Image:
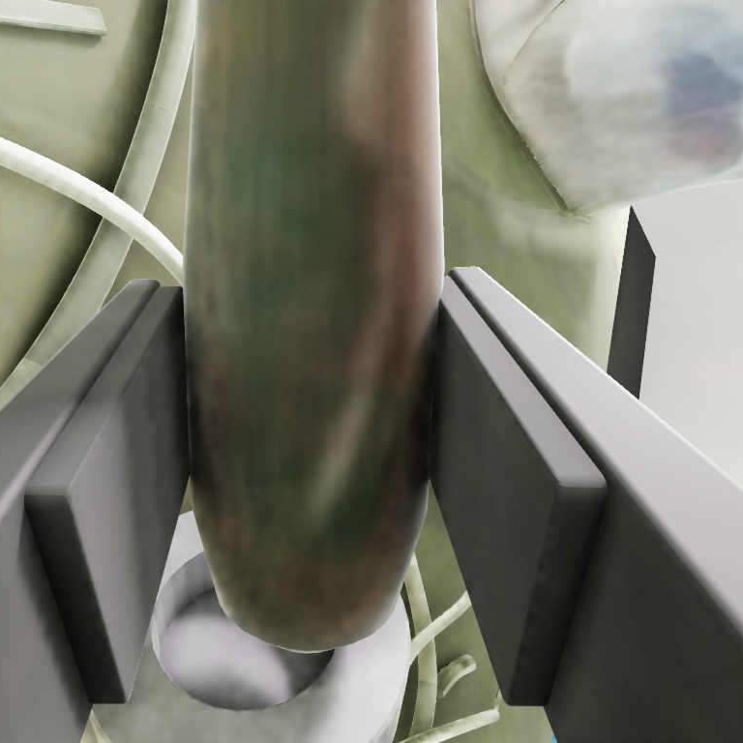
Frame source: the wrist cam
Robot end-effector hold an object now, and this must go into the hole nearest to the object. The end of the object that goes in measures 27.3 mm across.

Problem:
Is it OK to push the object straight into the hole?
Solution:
Not yet. Tilt the object's tail end 15° to the near side, pivoting on its leading end. Shift the object 9 mm left and 3 mm to the far side. Then slide it straight in.
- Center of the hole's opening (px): x=246, y=613
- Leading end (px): x=305, y=622
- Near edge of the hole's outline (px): x=241, y=711
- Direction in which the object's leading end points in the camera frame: [0.00, 0.96, 0.28]
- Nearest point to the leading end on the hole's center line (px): x=245, y=602
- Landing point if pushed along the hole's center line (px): x=304, y=633
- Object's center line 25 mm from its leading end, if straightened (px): x=310, y=499
